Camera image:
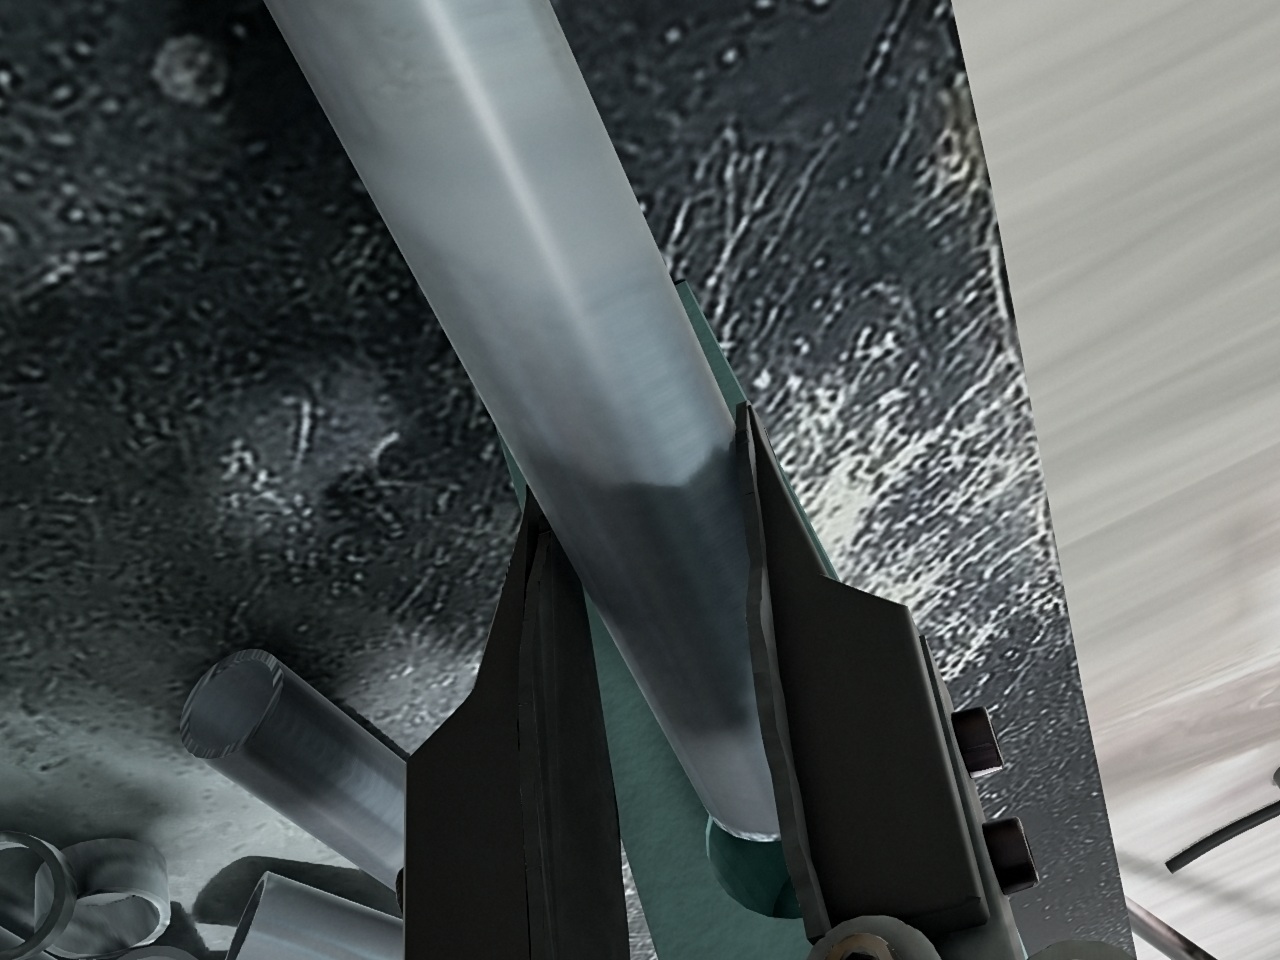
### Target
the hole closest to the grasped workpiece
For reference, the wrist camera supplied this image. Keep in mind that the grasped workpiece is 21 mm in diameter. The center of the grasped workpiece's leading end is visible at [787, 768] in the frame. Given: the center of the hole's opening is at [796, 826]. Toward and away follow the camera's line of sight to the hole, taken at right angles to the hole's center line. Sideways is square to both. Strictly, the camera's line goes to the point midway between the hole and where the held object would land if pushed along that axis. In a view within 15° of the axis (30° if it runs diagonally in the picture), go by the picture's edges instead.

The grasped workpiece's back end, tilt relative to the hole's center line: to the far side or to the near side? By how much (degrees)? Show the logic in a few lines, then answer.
If it were straight, the grasped workpiece would be seen about 32° from end-on
It's seen about 47° from end-on
Its back end leans 47 - 32 = 15° to the far side, so its leading end points to the near side
=> Far side, 15 deg
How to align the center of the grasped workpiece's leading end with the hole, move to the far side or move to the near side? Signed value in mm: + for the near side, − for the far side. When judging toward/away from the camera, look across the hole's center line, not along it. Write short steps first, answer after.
Leading end at [787, 768], hole at [796, 826]
Gap along the axis ≈ 2.9 mm
Pushed straight in, it lands at [793, 780]
Its miss has a component of 41.5 px to the far side
Scale that way ≈ 7.61 px/mm
Offset = 41.5 / 7.61 = 5.5 mm
=> 5.5
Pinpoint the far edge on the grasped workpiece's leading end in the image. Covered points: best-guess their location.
[755, 716]
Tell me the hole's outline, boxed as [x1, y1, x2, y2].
[705, 741, 891, 919]
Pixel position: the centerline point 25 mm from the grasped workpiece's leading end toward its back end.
[710, 613]
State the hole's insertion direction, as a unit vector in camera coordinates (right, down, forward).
[0.34, 0.61, 0.71]
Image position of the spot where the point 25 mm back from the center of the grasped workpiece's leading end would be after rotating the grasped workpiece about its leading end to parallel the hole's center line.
[723, 656]
